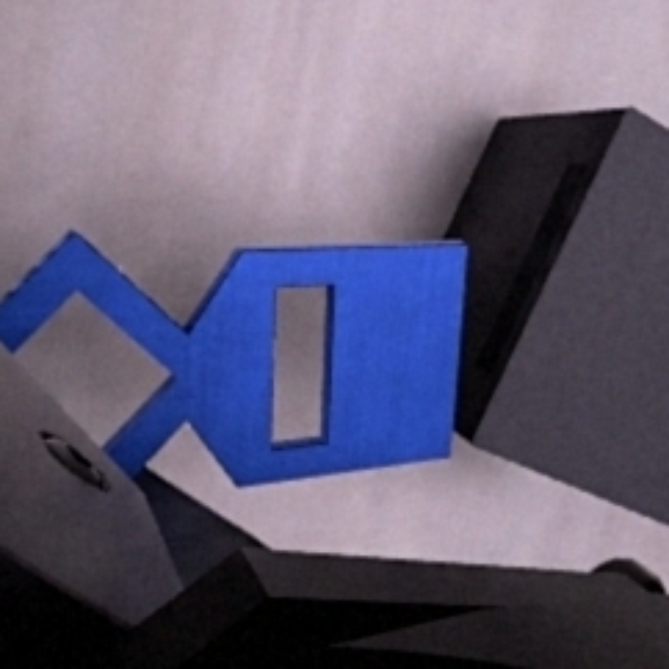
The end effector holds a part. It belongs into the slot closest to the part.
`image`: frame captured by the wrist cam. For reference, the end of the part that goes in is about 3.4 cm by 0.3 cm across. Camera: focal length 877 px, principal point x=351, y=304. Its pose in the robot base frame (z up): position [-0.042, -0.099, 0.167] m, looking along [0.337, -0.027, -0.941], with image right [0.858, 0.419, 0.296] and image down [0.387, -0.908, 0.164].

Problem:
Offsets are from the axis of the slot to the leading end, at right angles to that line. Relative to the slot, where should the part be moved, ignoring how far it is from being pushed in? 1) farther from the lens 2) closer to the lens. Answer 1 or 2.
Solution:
1
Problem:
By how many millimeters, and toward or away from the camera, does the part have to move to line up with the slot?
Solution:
8.1 mm away from the camera.
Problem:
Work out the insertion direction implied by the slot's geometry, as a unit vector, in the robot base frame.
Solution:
[1.00, 0.00, 0.00]
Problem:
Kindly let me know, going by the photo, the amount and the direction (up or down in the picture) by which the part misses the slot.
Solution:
Down, 17.2 mm
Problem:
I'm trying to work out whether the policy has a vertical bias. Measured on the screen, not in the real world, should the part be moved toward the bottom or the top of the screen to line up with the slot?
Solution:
Top
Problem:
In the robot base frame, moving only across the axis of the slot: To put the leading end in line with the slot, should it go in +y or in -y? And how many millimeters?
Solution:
+y, 17.5 mm
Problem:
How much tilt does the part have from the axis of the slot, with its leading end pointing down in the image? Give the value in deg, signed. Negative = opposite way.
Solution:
-24
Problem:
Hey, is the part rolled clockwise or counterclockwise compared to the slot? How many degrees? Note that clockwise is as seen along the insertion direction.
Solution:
clockwise, 2°
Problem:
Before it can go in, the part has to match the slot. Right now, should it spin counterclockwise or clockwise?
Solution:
counterclockwise
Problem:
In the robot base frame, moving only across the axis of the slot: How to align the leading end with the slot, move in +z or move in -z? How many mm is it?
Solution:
-z, 7.3 mm
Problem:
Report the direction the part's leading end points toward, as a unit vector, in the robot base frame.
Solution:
[0.90, 0.42, -0.13]
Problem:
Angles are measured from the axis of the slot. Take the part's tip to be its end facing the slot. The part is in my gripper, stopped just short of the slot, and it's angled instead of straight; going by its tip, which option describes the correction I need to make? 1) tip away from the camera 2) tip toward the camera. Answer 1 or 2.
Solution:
2
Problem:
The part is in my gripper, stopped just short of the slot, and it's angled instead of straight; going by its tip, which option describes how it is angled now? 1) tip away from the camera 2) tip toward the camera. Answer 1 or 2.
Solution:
1
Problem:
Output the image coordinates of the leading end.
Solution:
x=454, y=351
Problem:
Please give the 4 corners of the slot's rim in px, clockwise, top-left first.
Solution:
x=568, y=163, x=589, y=164, x=491, y=374, x=474, y=365
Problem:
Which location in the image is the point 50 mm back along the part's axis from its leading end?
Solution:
x=123, y=380
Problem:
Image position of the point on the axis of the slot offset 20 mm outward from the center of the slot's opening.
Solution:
x=429, y=216
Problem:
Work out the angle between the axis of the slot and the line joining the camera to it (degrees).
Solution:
61°
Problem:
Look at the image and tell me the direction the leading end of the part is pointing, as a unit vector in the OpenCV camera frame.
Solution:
[0.91, -0.05, 0.41]
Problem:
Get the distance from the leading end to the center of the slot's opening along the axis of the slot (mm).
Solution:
9.8 mm
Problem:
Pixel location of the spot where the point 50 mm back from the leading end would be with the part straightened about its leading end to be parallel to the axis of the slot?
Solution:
x=149, y=214
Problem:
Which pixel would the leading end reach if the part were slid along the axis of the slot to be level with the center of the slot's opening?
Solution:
x=505, y=374
